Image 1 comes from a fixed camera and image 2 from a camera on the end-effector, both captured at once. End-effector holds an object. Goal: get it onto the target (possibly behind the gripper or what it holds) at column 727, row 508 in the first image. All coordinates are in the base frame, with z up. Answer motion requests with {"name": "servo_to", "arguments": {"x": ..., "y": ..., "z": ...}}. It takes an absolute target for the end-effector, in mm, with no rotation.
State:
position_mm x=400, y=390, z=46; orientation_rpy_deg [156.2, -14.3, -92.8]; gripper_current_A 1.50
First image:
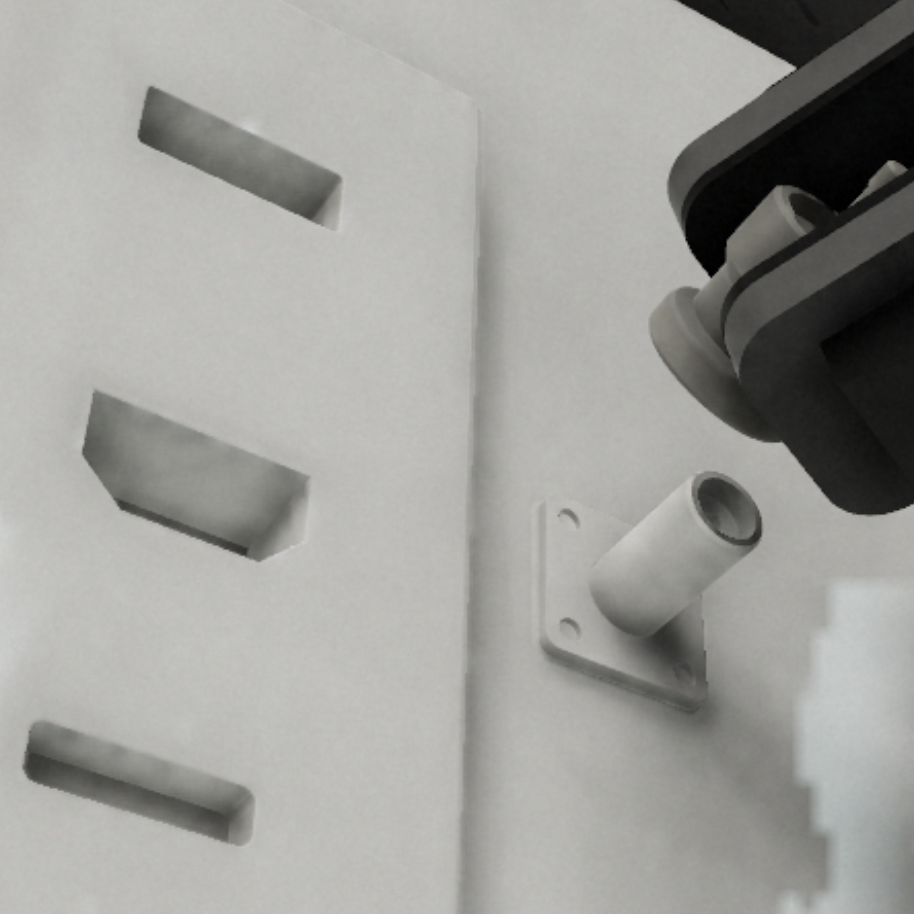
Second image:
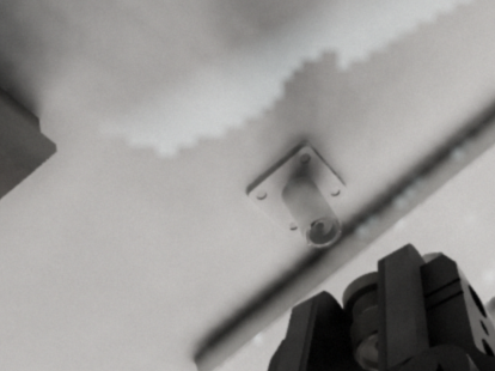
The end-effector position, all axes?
x=400, y=390, z=46
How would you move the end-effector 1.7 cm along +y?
{"name": "servo_to", "arguments": {"x": 400, "y": 407, "z": 46}}
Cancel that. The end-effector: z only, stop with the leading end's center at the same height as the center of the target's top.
{"name": "servo_to", "arguments": {"x": 400, "y": 390, "z": 33}}
